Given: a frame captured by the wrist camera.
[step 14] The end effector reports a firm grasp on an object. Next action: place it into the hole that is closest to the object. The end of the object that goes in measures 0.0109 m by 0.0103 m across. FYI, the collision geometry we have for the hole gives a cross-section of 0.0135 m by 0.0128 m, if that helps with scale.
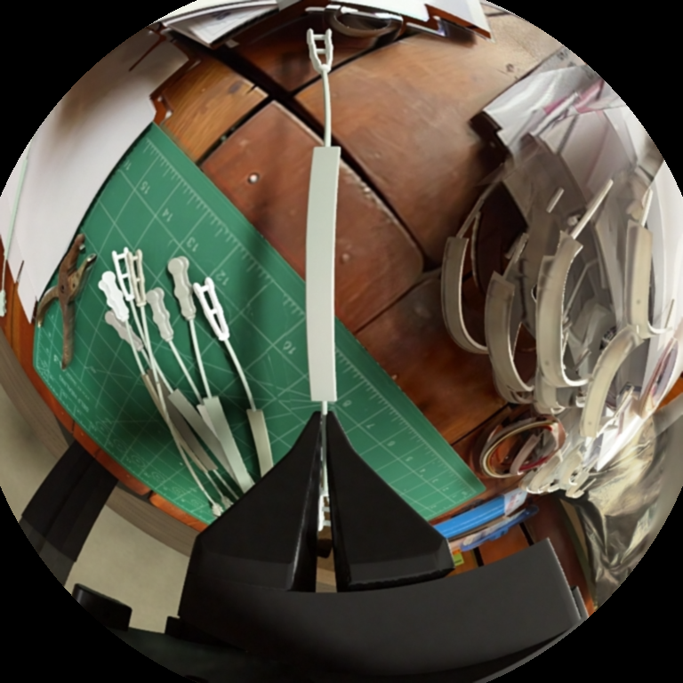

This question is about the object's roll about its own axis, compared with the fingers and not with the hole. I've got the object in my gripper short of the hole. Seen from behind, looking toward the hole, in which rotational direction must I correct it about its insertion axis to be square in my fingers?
Counter-clockwise
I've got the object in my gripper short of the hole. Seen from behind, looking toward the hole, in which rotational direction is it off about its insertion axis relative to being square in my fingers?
Clockwise
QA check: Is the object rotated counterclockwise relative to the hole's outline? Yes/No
Yes
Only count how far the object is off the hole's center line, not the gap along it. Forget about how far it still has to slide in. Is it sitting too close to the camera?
No
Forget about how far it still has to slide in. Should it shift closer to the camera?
Yes
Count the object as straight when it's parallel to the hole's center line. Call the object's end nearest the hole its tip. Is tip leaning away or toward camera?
toward
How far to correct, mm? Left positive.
6 mm
